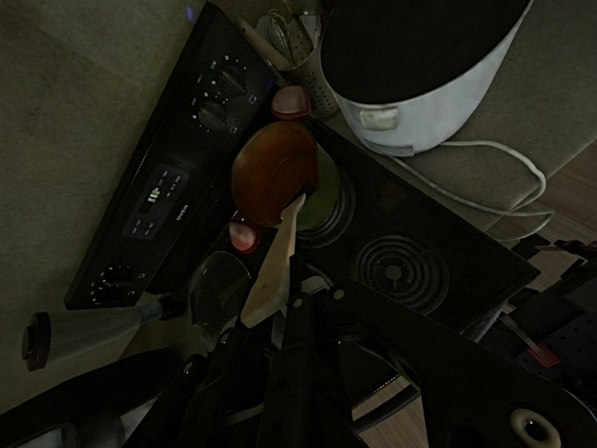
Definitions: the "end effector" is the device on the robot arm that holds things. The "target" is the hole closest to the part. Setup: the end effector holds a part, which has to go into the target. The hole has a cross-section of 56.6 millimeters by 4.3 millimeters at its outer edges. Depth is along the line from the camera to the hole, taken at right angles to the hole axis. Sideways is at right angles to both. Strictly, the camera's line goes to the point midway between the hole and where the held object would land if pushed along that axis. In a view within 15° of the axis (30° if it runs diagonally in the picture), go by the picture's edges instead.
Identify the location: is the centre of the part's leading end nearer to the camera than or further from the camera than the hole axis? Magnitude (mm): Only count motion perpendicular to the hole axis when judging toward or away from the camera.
Unclear from this view: somewhere between 13 mm nearer and 3 mm nearer. A closer look or another angle would help.

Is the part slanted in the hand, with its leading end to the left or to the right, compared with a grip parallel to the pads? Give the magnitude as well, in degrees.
0°

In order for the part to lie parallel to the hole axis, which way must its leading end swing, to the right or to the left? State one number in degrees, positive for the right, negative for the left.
1

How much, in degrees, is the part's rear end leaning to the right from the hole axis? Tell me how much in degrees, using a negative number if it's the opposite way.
1

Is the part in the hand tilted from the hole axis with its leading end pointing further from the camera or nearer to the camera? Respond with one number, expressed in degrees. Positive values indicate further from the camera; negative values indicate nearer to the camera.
10

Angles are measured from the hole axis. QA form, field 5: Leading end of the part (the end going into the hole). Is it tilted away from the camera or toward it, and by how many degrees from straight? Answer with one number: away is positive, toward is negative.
10°

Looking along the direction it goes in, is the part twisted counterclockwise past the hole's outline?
No.

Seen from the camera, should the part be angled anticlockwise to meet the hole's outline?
Yes
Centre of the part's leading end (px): [294, 202]
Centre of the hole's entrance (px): [296, 196]
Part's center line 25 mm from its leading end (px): [293, 204]
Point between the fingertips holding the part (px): [281, 276]
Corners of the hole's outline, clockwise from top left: [303, 186], [305, 187], [289, 206], [287, 205]
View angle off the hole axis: 19°
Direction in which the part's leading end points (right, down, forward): [0.03, -0.28, 0.96]
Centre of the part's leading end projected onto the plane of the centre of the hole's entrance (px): [296, 194]
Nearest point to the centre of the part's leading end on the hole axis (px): [293, 204]
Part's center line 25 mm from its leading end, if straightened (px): [292, 206]
